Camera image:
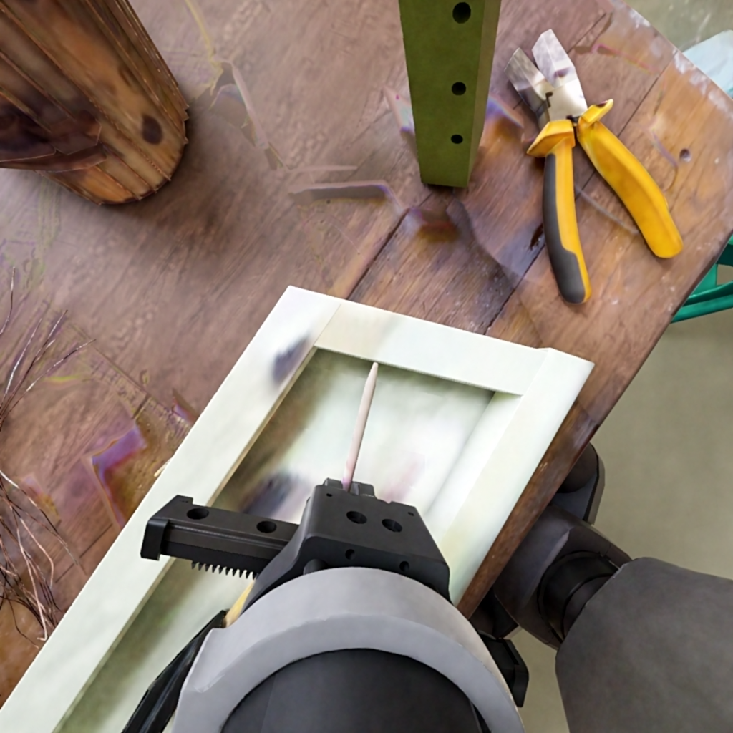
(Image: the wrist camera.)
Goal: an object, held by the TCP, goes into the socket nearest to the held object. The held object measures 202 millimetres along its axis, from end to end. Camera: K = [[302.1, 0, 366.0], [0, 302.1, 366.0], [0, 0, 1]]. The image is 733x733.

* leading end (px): (376, 363)
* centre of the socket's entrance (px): (458, 88)
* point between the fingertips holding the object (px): (344, 484)
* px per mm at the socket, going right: 1.9
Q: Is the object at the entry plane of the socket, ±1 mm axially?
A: no
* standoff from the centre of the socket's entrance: 151 mm
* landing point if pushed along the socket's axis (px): (455, 88)
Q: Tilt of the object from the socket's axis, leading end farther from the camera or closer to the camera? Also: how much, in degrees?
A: 4° closer
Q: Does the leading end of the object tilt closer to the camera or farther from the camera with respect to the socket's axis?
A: closer
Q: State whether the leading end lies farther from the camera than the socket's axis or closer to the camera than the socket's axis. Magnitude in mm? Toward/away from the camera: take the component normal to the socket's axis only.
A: 0 mm
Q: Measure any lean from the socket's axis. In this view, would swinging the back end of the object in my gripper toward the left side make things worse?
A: No
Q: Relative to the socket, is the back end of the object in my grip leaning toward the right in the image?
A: Yes
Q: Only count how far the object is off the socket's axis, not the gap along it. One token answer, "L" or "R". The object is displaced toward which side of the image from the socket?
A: L
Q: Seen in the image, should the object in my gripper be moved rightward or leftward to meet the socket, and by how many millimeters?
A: Rightward, 2 mm
